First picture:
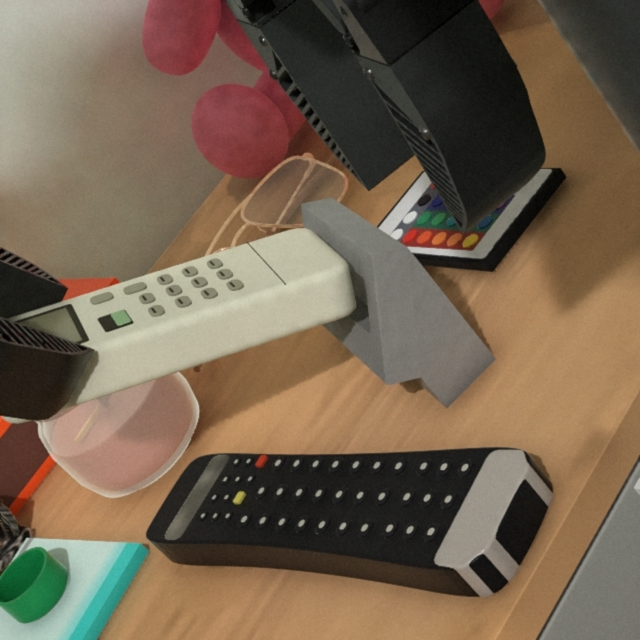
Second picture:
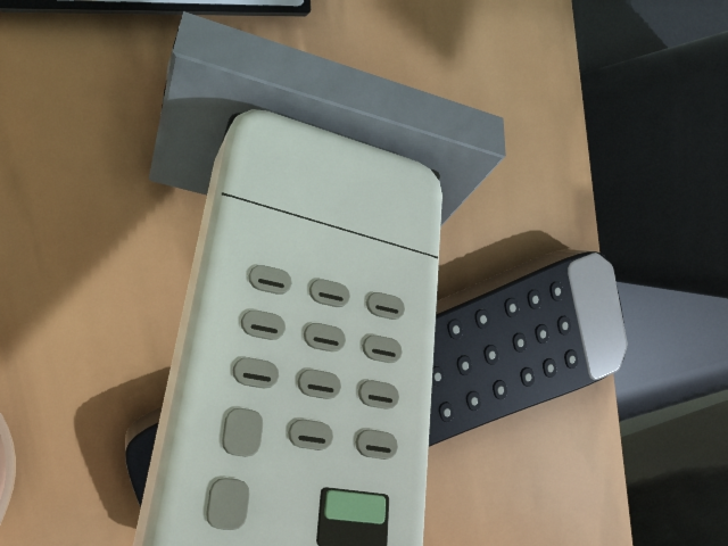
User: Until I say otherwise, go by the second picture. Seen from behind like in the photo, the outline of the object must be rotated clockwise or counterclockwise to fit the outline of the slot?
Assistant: counterclockwise
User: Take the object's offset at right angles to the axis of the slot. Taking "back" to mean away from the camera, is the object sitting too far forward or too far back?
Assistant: too far forward
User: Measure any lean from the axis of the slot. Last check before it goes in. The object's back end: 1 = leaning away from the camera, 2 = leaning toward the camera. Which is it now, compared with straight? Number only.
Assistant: 1
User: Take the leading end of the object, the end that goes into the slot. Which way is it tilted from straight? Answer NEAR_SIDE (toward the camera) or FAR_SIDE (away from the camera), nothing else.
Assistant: NEAR_SIDE
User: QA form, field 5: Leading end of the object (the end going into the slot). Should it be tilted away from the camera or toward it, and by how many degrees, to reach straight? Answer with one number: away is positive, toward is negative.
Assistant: 6°
